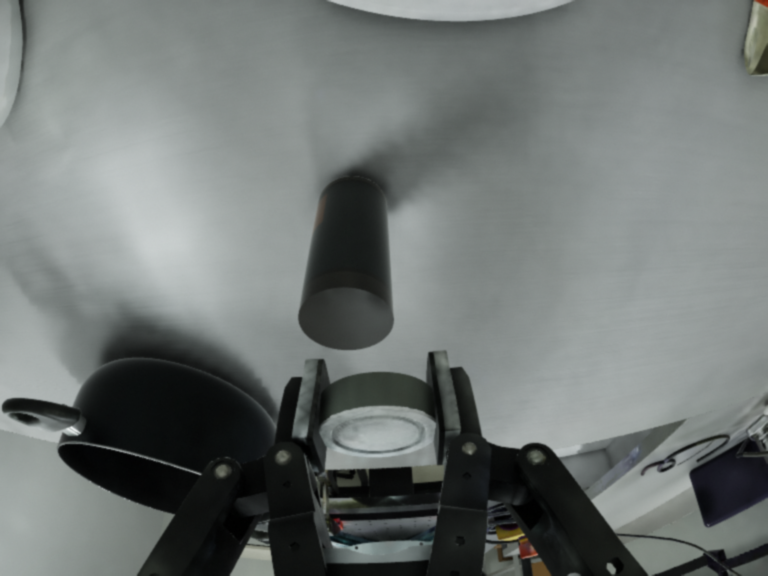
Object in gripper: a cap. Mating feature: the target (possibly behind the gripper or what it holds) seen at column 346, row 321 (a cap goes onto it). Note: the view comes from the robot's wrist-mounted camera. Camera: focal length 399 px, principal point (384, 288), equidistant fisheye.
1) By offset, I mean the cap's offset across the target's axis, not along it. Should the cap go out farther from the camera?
Yes

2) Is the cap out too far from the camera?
No

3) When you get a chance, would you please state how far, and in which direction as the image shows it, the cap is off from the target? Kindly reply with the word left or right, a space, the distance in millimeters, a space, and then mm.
right 12.2 mm
